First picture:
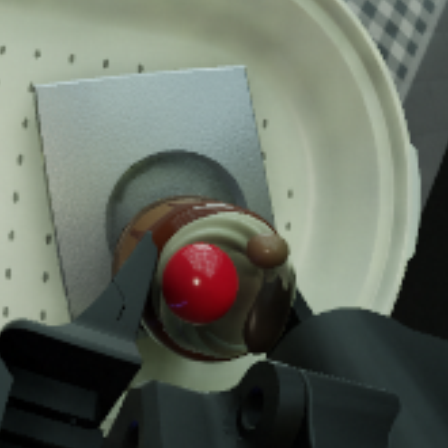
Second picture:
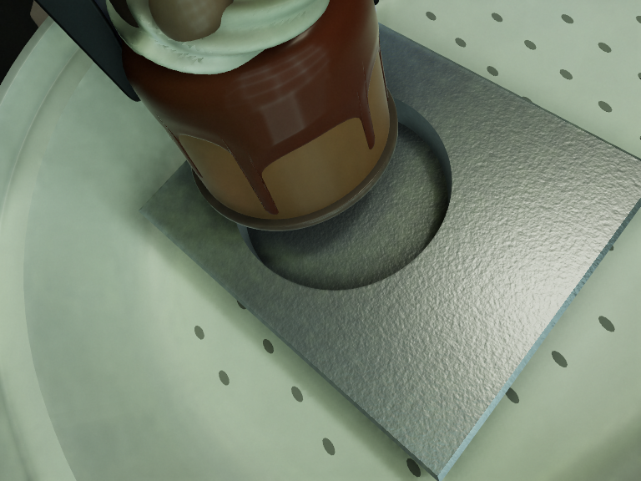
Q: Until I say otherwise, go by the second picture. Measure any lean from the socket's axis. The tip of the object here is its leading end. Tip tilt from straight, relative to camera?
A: 5° toward the camera.
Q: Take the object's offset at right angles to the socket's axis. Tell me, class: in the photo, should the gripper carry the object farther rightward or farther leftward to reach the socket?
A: It should carry it farther rightward.
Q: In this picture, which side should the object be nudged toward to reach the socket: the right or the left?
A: It should be nudged toward the right.
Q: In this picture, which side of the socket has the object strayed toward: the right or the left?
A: It has strayed toward the left.
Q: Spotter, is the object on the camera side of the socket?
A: No
